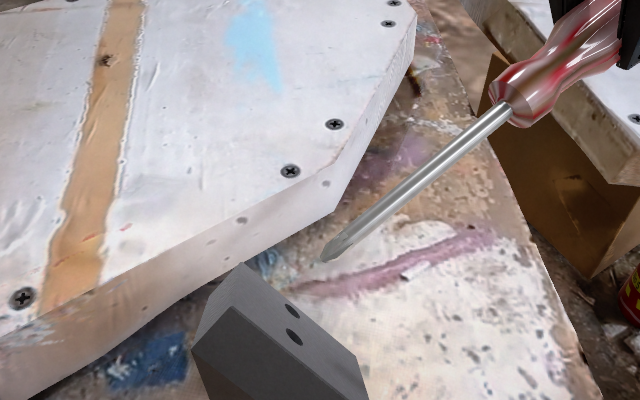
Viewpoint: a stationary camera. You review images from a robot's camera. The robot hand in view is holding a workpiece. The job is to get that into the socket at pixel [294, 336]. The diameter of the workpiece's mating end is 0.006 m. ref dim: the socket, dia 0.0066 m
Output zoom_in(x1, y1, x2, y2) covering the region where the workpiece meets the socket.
zoom_in(200, 200, 400, 400)
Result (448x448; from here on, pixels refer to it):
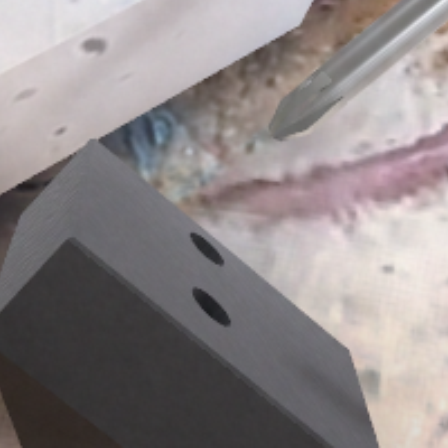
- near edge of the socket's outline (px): (206, 313)
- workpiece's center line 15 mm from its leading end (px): (362, 61)
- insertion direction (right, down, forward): [-0.67, 0.73, 0.08]
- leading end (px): (272, 135)
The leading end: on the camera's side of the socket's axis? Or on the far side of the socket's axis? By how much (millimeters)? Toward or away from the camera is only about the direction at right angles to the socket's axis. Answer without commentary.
3.8 mm to the far side
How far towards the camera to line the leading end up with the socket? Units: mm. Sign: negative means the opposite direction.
3.8
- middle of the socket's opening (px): (211, 306)
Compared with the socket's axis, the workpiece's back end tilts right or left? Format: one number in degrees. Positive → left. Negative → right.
-7
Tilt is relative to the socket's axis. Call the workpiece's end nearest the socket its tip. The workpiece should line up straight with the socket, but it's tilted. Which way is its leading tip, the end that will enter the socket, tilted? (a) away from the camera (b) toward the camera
b
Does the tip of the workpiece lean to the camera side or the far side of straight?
It leans to the camera side, by 13°.
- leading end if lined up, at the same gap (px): (321, 189)
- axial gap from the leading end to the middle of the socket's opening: 20.4 mm
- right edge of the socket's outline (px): (230, 325)
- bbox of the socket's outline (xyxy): [191, 287, 230, 326]
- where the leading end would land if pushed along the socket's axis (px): (166, 250)
